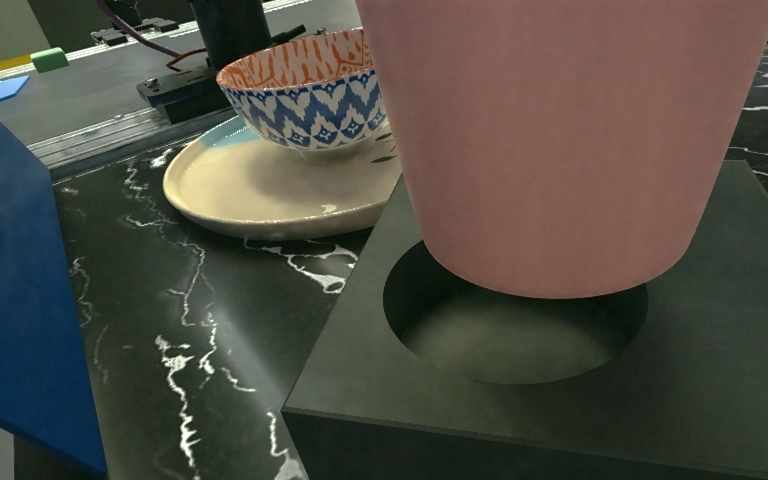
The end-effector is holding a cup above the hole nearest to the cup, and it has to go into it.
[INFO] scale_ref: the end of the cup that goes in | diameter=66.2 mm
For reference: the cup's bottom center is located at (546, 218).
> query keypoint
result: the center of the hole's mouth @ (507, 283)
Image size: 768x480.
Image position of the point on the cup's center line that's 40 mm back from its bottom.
(549, 45)
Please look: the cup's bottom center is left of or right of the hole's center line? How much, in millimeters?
right, 10 mm
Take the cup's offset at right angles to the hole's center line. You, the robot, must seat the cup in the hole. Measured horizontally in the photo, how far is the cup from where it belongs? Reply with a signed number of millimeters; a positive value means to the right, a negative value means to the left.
+10 mm
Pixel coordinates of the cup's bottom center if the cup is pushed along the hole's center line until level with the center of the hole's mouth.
(545, 284)
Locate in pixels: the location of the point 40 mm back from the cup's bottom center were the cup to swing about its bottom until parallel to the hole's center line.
(549, 45)
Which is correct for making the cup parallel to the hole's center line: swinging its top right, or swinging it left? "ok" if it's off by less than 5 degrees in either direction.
ok
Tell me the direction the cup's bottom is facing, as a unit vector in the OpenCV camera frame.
[0.16, 0.82, 0.54]
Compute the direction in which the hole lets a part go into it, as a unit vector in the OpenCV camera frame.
[0.16, 0.82, 0.55]
